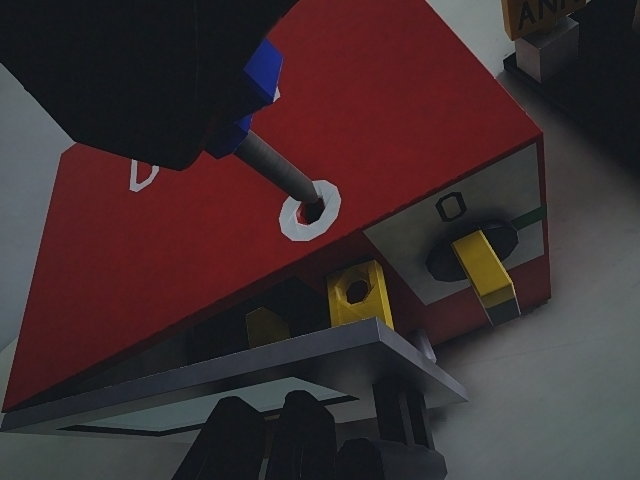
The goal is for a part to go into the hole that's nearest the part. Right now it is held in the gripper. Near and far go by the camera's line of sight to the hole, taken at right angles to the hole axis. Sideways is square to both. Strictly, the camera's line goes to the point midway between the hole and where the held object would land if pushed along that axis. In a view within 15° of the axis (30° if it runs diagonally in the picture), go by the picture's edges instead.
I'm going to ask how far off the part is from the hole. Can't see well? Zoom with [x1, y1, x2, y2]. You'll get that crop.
[200, 70, 450, 320]
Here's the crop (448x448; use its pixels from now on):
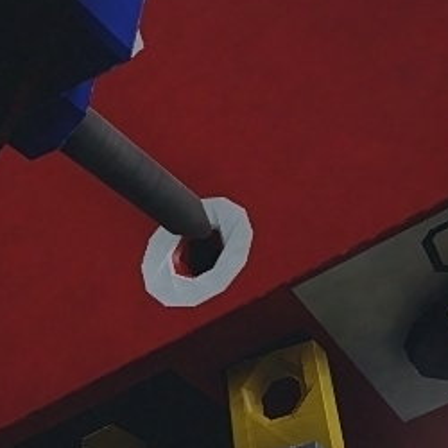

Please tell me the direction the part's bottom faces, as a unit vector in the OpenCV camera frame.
[0.60, 0.41, 0.68]

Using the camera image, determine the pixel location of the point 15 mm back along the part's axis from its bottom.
(132, 174)

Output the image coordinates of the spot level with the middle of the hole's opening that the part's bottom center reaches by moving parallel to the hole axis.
(248, 277)

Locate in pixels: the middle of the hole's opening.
(195, 250)

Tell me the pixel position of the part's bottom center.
(207, 232)

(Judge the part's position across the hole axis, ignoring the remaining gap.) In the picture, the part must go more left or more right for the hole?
More left

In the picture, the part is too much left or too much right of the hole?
Too much right

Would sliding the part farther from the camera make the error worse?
No

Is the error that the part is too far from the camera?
No

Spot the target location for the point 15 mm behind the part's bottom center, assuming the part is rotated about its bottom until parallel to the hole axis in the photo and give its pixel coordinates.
(148, 168)

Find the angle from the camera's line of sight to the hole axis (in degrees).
44°

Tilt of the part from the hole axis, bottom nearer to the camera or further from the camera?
nearer

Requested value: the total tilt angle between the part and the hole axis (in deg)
9°
